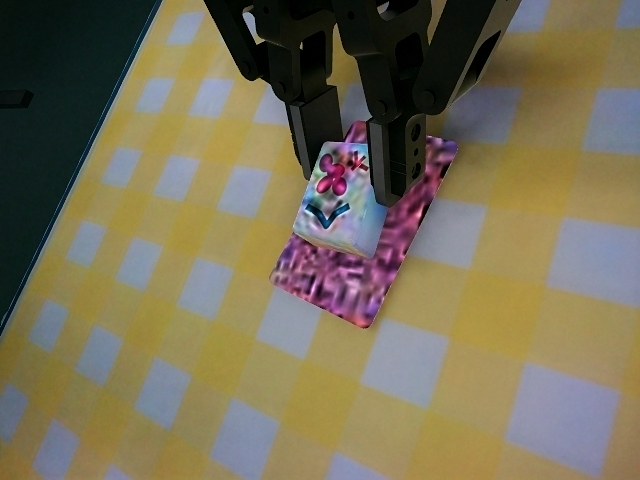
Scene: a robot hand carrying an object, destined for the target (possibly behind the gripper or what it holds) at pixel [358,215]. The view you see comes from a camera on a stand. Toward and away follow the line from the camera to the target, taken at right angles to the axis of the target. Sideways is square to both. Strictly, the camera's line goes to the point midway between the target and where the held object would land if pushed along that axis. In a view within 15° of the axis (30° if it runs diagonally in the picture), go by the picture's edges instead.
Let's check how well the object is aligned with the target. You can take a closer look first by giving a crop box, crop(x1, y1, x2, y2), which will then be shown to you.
crop(210, 30, 550, 370)
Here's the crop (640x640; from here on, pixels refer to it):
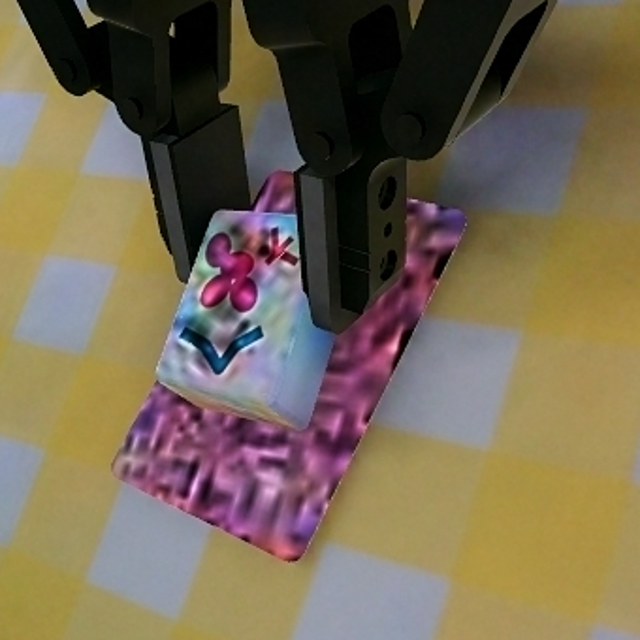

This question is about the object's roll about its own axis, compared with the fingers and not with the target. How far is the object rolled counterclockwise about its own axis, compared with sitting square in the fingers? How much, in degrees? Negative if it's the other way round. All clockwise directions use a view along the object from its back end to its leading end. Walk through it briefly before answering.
Across its leading end, its midline runs from [249, 420] to [306, 252]
Square in the fingers, that would run from [237, 416] to [318, 254]
So it's rolled about 9° counterclockwise
Answer: 9

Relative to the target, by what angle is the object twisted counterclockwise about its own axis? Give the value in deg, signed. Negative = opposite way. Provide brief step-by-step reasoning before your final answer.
Across its leading end, its midline runs from [249, 420] to [306, 252]
Matched to the target, that would run from [237, 416] to [318, 255]
So it's rolled about 9° counterclockwise
Answer: 9

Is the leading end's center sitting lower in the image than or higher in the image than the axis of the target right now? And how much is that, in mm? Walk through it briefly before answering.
Leading end at [278, 335], target at [279, 349]
Gap along the axis ≈ 3.5 mm
Pushed straight on, it lands at [284, 340]
Its miss has a component of 9.9 px up in the image
Scale that way ≈ 4.28 px/mm
Offset = 9.9 / 4.28 = 2.3 mm
Answer: higher, 2.3 mm

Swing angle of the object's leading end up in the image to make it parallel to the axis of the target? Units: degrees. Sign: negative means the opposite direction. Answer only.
0

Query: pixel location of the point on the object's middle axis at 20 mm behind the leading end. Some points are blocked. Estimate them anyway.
[240, 299]

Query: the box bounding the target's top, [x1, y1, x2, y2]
[106, 164, 473, 574]

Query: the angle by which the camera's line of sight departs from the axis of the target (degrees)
33°

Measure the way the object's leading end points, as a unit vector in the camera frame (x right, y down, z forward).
[0.47, 0.32, 0.82]

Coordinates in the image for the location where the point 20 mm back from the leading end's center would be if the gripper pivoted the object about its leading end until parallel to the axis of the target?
[240, 299]
